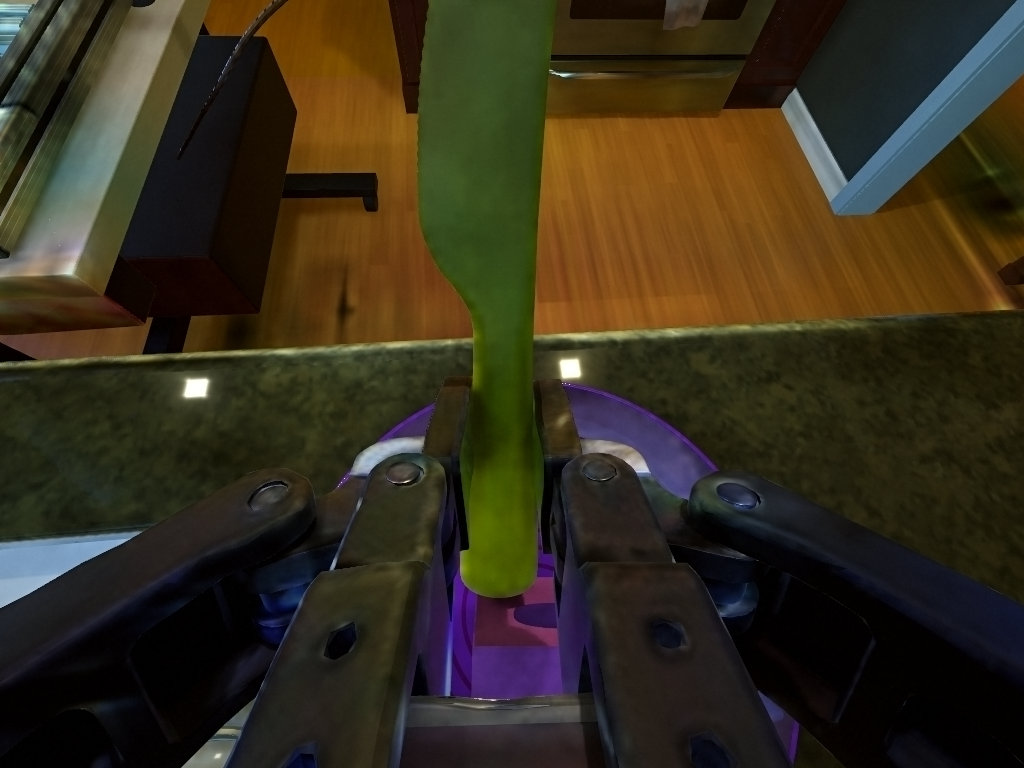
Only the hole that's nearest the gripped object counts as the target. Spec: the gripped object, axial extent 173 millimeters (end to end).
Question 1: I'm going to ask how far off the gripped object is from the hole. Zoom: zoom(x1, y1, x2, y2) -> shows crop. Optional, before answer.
zoom(330, 340, 660, 670)
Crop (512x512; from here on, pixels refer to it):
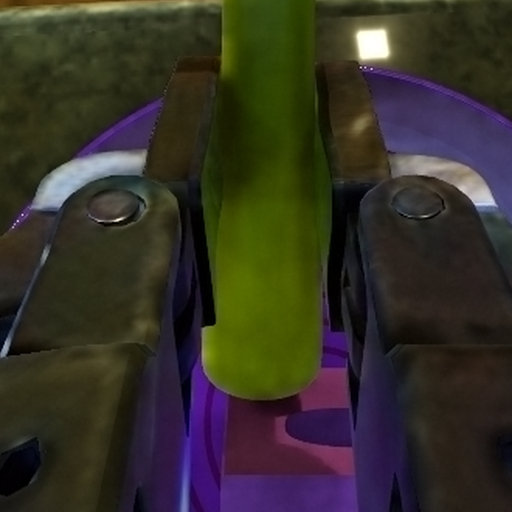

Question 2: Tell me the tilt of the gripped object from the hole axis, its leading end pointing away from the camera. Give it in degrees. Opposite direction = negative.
+20.2

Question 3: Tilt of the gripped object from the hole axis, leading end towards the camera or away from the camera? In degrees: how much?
away, 20.2°

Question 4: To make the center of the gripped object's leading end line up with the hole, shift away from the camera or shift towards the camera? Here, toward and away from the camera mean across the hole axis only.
towards

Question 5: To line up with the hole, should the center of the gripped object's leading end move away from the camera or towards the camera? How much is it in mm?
towards, 2 mm

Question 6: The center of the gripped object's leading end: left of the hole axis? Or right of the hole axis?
left

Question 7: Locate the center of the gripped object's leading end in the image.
x=261, y=393

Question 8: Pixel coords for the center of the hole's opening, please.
x=349, y=426

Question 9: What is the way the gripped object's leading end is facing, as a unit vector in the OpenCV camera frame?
[-0.03, 0.88, 0.48]

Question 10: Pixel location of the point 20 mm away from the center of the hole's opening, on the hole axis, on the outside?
x=354, y=332

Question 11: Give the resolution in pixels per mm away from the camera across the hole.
3.4

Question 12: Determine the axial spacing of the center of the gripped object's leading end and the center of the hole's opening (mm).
4 mm

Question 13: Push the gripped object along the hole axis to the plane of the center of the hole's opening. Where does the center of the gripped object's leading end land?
x=261, y=412

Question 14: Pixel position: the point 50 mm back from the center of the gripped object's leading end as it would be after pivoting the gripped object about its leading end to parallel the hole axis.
x=268, y=152

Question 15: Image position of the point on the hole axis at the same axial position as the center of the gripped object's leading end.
x=350, y=407
